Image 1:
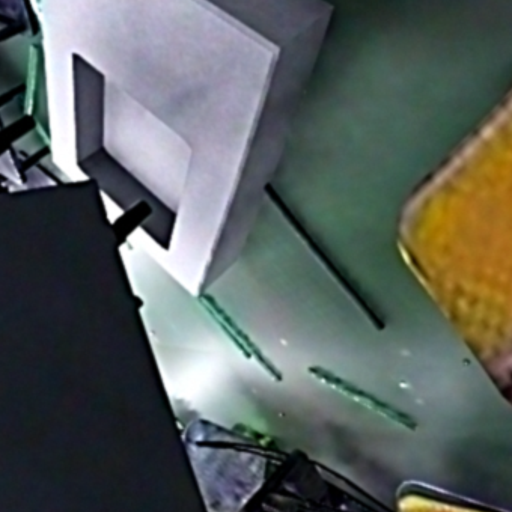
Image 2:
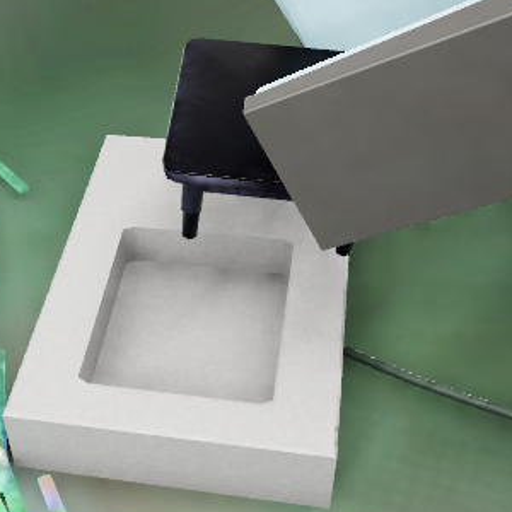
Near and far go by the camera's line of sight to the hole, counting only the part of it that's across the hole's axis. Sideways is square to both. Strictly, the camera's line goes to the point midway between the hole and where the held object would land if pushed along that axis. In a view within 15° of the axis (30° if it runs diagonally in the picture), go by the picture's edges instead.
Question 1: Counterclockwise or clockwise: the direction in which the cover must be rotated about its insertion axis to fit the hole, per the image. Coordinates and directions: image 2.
clockwise
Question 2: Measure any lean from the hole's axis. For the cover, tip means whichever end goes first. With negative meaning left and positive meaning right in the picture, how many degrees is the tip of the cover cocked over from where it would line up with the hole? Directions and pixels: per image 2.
-4°
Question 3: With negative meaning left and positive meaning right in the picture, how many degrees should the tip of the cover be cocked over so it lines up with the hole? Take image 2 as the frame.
4°
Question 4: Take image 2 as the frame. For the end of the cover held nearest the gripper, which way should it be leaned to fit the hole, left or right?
left
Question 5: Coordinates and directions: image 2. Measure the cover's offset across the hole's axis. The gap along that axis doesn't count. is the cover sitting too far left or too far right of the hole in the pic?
too far right
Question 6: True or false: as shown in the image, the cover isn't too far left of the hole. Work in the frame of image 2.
True
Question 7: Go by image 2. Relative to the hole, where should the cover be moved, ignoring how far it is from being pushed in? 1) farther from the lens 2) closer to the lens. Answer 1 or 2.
2
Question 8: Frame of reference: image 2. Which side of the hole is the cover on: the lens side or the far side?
the far side
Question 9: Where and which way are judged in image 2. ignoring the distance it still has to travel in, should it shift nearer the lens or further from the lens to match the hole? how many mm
nearer the lens, 12.7 mm
